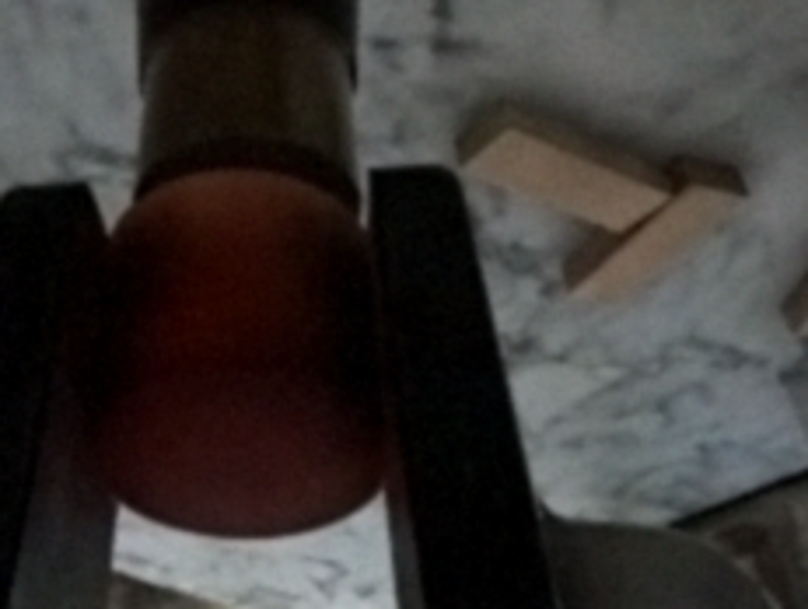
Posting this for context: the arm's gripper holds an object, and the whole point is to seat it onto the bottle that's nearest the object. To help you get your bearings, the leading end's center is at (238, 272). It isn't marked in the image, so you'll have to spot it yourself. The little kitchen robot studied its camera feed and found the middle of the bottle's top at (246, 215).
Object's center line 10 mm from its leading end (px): (234, 360)
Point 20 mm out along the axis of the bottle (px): (245, 418)
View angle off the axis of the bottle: 52.0 degrees
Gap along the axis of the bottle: 4.3 mm
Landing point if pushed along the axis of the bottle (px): (239, 234)
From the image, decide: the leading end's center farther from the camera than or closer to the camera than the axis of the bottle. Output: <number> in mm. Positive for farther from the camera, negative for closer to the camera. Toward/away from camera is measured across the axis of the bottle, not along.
3.0
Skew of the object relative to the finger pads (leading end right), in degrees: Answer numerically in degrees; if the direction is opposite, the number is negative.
1.1
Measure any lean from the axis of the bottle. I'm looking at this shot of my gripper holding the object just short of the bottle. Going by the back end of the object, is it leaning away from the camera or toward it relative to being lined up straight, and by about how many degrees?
Toward the camera, 9.0°
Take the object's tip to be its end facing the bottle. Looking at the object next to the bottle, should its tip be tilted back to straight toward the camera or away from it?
Its tip should be tilted back toward the camera.
